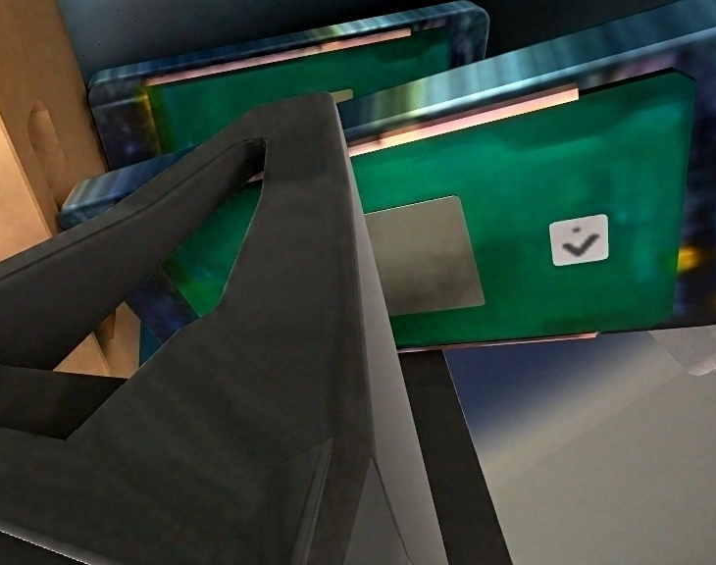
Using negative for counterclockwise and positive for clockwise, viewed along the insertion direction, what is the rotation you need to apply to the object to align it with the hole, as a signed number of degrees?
+4.5°

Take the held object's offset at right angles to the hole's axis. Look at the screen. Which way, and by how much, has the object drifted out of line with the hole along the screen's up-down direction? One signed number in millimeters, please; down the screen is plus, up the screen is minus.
+14.6 mm

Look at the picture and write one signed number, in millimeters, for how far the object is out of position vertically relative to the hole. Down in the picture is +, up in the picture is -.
+14.6 mm

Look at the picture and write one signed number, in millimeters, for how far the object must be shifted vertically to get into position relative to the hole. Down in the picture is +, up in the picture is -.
-14.6 mm

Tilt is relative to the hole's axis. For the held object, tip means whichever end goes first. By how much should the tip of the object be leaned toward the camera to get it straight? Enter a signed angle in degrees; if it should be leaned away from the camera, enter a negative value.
26.0°
